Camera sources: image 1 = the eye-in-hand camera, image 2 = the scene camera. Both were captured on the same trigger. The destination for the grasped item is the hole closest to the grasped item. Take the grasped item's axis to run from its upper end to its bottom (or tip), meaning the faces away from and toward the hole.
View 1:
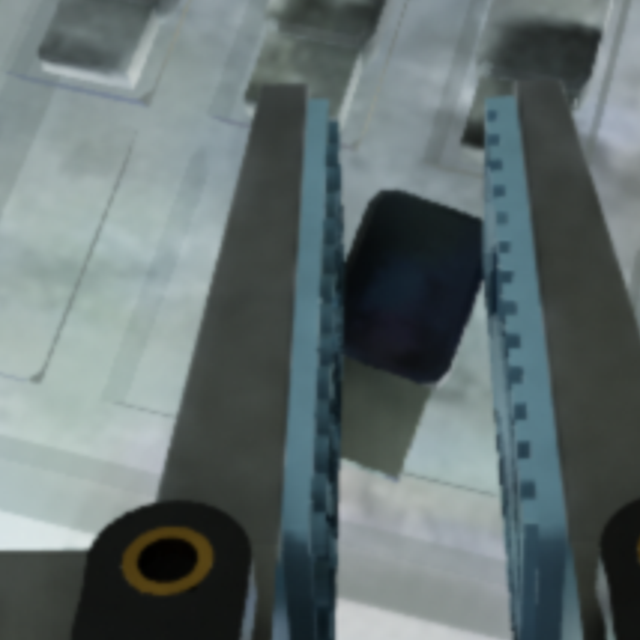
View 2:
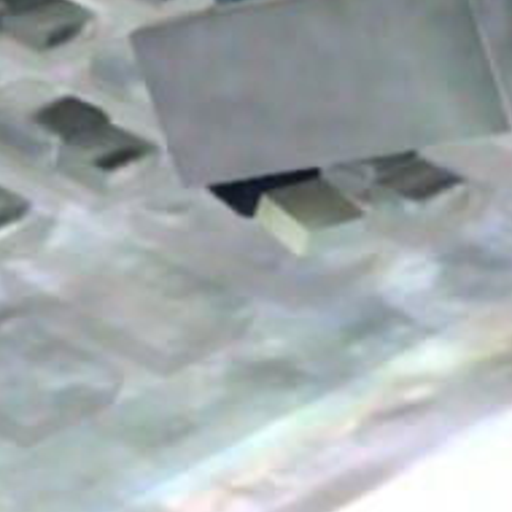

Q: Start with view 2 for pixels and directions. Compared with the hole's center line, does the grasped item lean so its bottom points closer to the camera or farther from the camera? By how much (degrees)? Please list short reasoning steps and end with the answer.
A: Bottom at (259, 200)
10 mm back along its center line: (279, 142)
If it were straight, that would be at (265, 137)
The difference has a component of 2.0 px closer to the camera
At about 3.2 px/mm, that's 2.0 / 3.2 = 0.6 mm
Its upper end leans asin(0.6 / 10) = 3° that way, so its bottom points farther from the camera
=> farther, 3°

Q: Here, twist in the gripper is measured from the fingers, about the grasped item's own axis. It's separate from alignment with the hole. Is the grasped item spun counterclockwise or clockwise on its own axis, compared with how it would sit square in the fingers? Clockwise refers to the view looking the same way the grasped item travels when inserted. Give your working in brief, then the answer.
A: Across its bottom, its midline runs from (194, 144) to (327, 257)
Square in the fingers, that would run from (172, 154) to (348, 246)
So it's rolled about 21° clockwise
=> clockwise

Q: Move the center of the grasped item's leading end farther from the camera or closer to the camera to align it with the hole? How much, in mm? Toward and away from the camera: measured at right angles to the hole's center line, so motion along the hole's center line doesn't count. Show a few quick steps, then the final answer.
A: View 2: bottom at (259, 200), hole at (253, 223)
View 1: bottom at (393, 339), hole at (457, 336)
Let g be the gap along the axis, d the offset away from view 2's camera, and s the offset to the right in view 2
s ≈ 0.6 mm
In view 2 it looks 3.4 mm out along the axis: 0.88 g + 0.47 d = 3.4
In view 1 it looks -7.0 mm across the axis (right is positive): 0.92 d + 0.38 s = -7.0
Solving: g = 8.1 mm, d = -7.9 mm
=> farther, 7.9 mm

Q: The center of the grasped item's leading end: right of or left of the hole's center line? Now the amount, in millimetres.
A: right, 0.6 mm

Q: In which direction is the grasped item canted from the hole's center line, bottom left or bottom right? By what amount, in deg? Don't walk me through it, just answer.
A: left, 12°

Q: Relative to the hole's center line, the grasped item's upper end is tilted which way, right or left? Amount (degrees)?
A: right, 12°

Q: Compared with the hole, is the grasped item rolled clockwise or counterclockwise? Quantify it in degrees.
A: clockwise, 6°
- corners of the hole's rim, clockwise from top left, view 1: (413, 188), (575, 223), (506, 499), (332, 456)
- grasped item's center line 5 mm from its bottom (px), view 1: (392, 330)
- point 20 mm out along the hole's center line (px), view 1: (455, 260)
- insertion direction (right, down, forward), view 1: [0.04, 0.48, 0.88]
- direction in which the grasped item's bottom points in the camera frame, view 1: [0.01, 0.28, 0.96]
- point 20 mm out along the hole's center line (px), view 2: (264, 100)
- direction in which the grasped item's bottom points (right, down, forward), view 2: [-0.29, 0.81, 0.50]
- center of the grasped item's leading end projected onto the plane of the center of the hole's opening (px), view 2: (255, 249)
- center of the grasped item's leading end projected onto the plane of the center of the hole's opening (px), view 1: (396, 367)

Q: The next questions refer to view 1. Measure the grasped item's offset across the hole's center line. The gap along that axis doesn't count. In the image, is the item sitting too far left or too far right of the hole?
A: Left

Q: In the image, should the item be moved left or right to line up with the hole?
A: Right
